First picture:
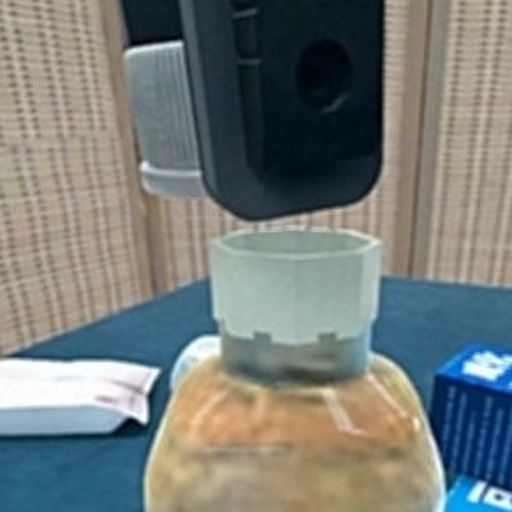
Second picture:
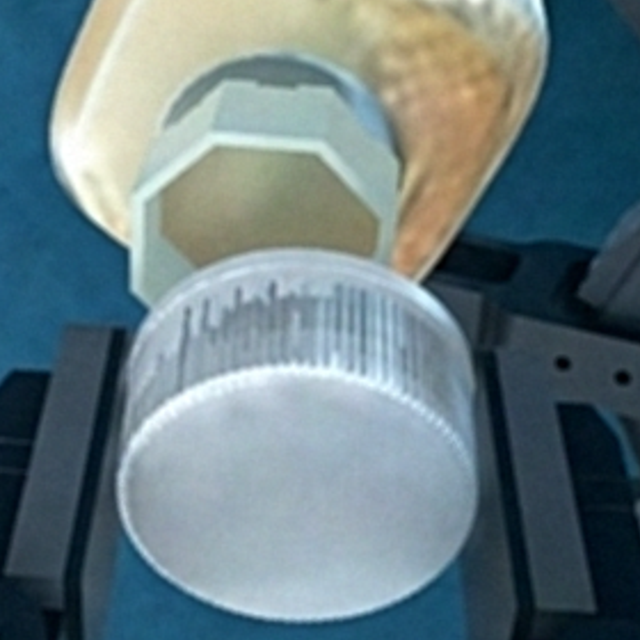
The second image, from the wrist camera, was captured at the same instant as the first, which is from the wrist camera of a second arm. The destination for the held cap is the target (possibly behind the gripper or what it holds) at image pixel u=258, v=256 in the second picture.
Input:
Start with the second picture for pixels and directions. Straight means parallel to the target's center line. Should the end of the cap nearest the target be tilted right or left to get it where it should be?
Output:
right

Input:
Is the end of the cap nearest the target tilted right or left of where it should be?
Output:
left

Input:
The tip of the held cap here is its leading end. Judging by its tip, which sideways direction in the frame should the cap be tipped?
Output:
Right

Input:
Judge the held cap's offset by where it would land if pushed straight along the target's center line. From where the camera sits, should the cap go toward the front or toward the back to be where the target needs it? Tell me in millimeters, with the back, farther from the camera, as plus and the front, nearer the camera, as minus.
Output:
-8.1 mm

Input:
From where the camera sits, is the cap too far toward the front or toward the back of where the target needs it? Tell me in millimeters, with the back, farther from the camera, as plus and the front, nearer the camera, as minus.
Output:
+8.1 mm

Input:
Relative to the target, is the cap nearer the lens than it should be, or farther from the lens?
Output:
Farther

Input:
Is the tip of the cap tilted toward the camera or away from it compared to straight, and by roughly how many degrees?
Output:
Toward the camera, 6°

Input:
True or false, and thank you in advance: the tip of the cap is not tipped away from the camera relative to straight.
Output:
True

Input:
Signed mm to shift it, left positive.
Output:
6.7 mm
